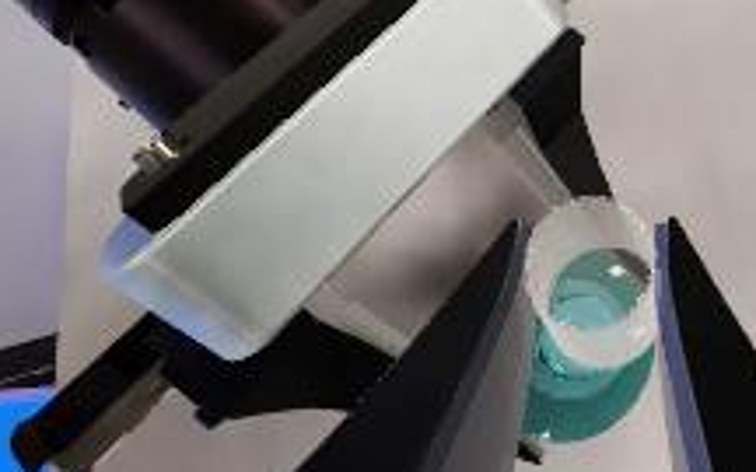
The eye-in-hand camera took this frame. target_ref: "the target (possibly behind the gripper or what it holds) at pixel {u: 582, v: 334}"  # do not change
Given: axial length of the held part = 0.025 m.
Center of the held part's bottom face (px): (605, 302)
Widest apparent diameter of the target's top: 79 px
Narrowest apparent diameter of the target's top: 71 px
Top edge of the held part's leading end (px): (607, 243)
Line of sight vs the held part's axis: 14°

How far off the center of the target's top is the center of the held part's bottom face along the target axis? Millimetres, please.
Unclear from nearly end-on: about 12 to 29 mm. A side view would help.
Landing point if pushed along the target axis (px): (593, 310)
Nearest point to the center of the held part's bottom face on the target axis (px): (592, 331)

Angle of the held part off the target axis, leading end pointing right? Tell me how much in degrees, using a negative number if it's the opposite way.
11

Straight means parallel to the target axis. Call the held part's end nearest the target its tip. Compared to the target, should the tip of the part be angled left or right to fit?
Left.

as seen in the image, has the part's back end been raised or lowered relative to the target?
it's been raised.

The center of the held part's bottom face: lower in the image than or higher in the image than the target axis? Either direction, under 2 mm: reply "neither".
Higher

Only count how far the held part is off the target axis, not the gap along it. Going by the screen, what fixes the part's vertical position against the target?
Bring it lower
